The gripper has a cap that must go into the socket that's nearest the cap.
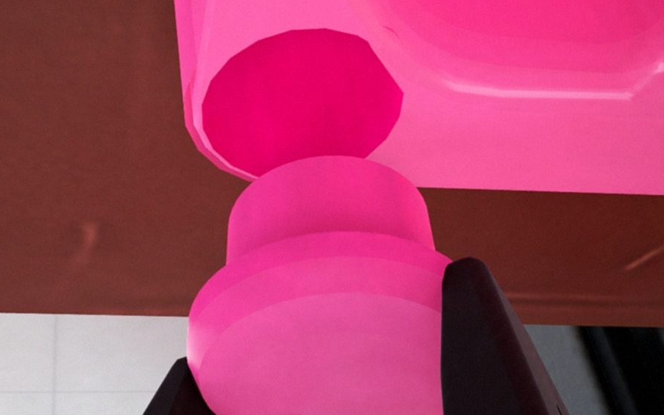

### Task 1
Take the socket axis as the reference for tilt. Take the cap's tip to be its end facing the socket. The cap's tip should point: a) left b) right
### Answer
a
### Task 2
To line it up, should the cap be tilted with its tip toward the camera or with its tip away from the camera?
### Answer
Tilt it 4° with its tip toward the camera.
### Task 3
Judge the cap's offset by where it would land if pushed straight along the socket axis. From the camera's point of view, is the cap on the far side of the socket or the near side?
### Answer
The far side
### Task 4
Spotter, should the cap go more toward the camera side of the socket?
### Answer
Yes
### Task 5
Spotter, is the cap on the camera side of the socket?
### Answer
No
